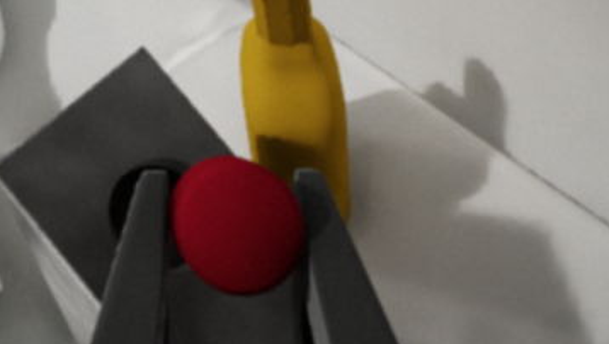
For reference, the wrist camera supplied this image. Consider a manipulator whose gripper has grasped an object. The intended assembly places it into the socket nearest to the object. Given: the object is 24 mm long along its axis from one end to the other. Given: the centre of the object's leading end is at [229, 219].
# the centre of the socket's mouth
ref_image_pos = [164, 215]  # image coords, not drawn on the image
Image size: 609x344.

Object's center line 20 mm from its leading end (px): [251, 228]

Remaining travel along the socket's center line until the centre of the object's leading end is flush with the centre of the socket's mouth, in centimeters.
Unclear when looking along the axis: probably 2.60 to 4.20 cm. A look from the side would help.
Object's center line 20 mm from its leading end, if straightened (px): [264, 212]

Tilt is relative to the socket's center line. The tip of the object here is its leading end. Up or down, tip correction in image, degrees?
Down 5.5°

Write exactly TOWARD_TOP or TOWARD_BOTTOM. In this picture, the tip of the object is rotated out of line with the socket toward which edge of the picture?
TOWARD_TOP

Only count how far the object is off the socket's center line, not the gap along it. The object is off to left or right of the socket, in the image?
Right

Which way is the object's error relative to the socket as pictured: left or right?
Right

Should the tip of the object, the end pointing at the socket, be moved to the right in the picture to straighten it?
No

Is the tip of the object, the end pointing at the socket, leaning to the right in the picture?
Yes

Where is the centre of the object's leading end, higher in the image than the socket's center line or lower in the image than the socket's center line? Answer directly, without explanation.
Lower

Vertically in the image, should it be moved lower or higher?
Higher
